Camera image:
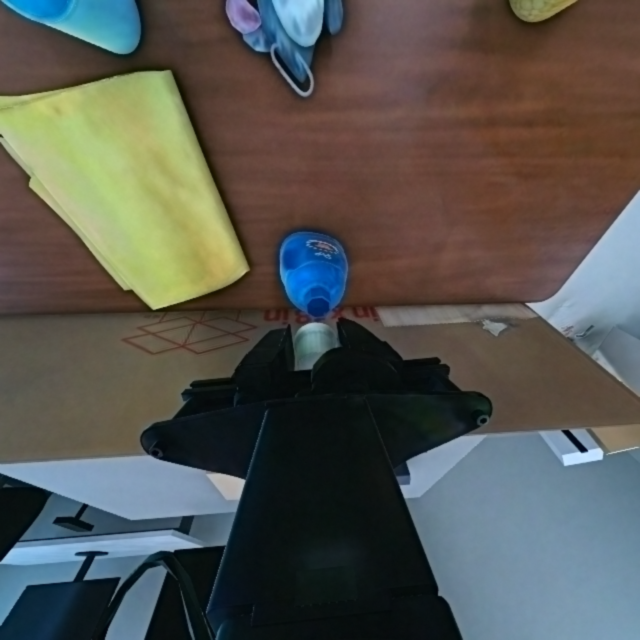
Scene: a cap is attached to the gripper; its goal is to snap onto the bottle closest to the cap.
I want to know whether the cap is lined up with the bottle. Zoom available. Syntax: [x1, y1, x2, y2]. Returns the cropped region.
[240, 250, 370, 380]
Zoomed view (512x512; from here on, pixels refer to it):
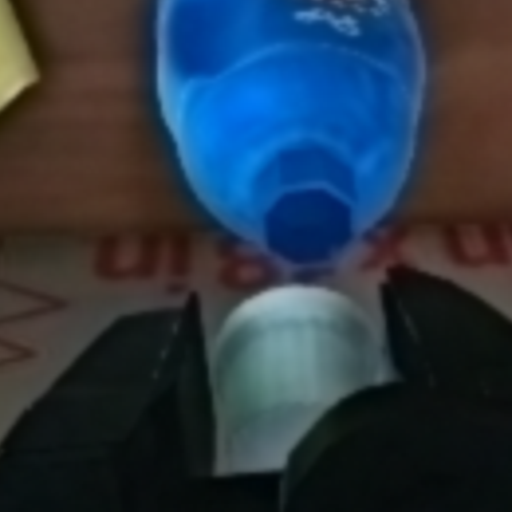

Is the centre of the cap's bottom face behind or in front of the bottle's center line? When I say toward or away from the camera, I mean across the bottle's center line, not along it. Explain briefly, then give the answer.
Leading end at (297, 351), bottle at (308, 227)
Gap along the axis ≈ 31.7 mm
Pushed straight on, it lands at (290, 236)
Its miss has a component of 7.9 px away from the viewer
Scale that way ≈ 4.41 px/mm
Offset = 7.9 / 4.41 = 1.8 mm
Answer: behind
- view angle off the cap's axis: 38°
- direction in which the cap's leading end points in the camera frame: [-0.06, -0.53, 0.84]
